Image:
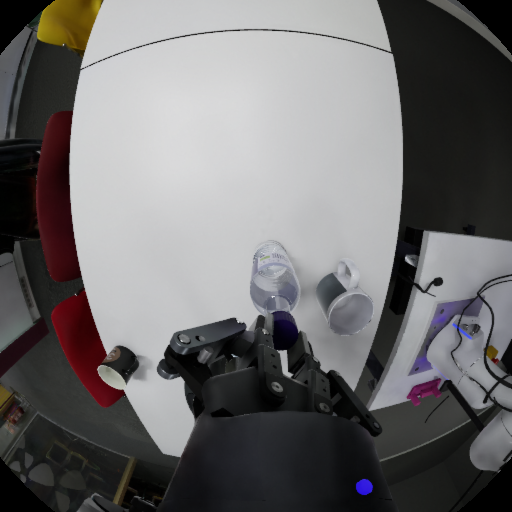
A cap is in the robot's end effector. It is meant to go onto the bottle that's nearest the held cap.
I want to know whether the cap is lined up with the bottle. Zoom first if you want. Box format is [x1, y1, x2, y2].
[230, 260, 330, 360]
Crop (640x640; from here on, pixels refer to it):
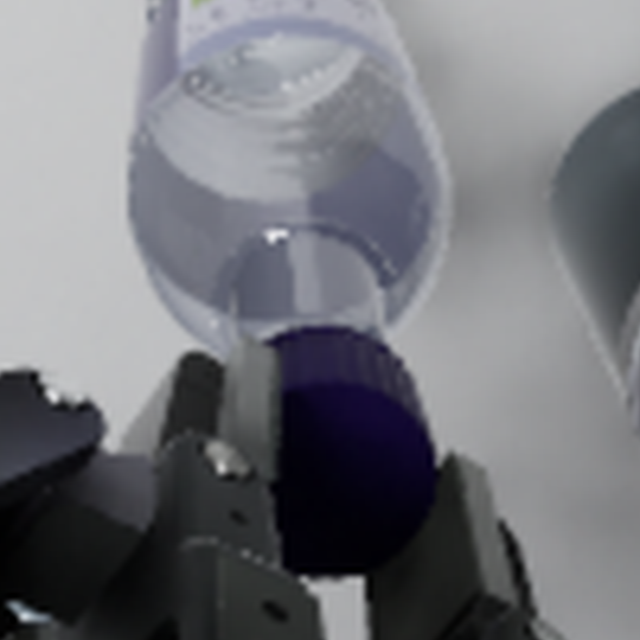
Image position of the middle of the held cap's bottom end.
(319, 416)
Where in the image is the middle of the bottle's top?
(304, 304)
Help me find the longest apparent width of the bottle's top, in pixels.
186 px
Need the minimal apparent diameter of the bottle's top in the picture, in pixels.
158 px
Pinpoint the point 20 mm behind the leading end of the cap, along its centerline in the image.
(326, 471)
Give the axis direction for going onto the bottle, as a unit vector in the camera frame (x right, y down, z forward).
[0.01, -0.29, 0.96]
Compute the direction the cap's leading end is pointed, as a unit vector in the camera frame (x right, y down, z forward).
[0.05, -0.07, 1.00]
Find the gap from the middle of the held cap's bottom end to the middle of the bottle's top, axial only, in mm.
33.9 mm
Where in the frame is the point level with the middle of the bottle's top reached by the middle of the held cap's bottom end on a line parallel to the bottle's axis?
(302, 302)
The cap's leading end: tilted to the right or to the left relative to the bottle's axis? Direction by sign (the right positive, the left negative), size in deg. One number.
0
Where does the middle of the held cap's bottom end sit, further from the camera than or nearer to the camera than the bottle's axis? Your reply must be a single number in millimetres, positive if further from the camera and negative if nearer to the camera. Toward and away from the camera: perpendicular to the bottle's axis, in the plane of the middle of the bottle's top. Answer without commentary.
-0.5
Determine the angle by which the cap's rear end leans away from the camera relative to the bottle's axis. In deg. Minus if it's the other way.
-13
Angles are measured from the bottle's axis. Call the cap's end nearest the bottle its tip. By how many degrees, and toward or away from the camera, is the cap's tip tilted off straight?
13 degrees, away from the camera.
